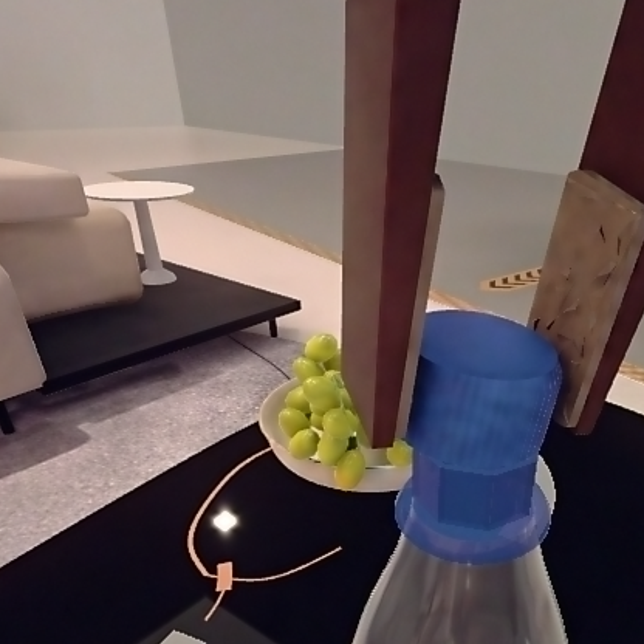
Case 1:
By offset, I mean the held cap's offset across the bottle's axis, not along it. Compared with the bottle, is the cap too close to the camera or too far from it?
Too far

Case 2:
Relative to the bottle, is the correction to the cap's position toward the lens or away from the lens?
Toward the lens

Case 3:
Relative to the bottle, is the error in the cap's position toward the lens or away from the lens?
Away from the lens

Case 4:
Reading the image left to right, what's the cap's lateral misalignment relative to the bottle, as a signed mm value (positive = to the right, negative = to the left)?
-2.8 mm

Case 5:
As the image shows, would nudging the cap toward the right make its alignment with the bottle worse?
No

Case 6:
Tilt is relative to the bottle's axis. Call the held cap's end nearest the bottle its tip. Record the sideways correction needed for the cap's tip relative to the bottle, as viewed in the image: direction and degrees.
Right, 7°

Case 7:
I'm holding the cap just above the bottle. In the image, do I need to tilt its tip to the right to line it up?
Yes

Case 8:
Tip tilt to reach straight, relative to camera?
3° toward the camera.
